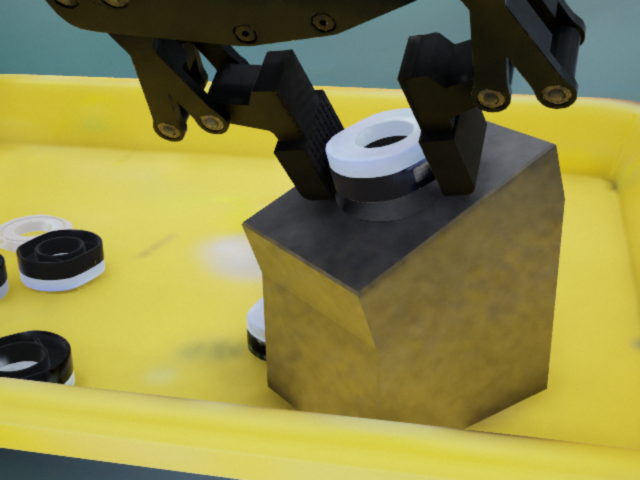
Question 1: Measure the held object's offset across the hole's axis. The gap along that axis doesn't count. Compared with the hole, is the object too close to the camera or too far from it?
Too close
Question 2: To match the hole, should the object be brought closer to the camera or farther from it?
Farther
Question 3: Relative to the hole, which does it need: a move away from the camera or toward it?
away
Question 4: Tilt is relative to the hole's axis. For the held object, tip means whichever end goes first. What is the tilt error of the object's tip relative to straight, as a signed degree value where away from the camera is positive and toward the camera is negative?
-7.8°
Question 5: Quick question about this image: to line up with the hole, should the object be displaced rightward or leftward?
It should be displaced rightward.
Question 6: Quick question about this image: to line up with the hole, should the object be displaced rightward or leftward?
It should be displaced rightward.
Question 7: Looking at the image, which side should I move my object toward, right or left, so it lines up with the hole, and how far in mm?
Right, 0.7 mm
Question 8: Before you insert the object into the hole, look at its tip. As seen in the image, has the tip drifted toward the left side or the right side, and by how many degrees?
The left side, 2.0 degrees
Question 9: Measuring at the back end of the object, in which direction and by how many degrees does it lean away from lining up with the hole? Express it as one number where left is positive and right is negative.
-2.0°
